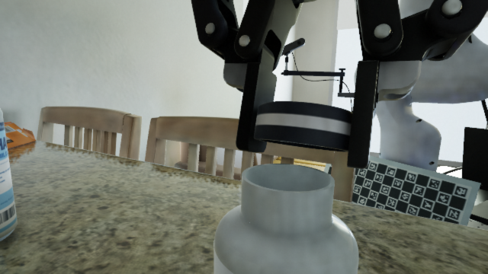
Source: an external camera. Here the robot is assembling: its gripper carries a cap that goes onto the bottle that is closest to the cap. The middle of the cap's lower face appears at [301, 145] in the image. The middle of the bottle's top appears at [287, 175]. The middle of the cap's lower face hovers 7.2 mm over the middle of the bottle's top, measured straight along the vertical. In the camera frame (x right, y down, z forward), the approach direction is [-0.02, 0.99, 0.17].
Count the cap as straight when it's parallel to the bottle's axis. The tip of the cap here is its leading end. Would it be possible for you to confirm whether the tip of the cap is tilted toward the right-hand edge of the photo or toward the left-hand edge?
It is tilted toward the left-hand edge.
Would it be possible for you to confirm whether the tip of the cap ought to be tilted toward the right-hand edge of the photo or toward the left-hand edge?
It ought to be tilted toward the right-hand edge.
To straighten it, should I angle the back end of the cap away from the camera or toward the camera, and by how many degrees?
Toward the camera, 13.1 degrees
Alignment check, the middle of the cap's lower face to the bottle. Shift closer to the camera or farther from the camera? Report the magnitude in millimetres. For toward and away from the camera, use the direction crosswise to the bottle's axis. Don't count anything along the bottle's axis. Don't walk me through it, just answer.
19.2 mm closer
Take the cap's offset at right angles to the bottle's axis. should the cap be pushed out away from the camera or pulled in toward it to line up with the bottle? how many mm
pulled in toward the camera, 19.2 mm
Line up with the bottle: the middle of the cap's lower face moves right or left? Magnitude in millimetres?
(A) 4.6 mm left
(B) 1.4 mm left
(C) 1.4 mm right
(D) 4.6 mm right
A
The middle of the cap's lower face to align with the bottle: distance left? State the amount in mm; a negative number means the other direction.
4.6
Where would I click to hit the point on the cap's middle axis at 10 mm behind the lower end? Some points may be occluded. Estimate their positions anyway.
[304, 121]
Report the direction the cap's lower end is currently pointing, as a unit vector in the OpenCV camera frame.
[-0.14, 0.99, -0.04]
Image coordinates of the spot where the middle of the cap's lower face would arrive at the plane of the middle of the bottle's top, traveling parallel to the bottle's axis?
[300, 162]
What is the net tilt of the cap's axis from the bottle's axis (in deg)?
13.8
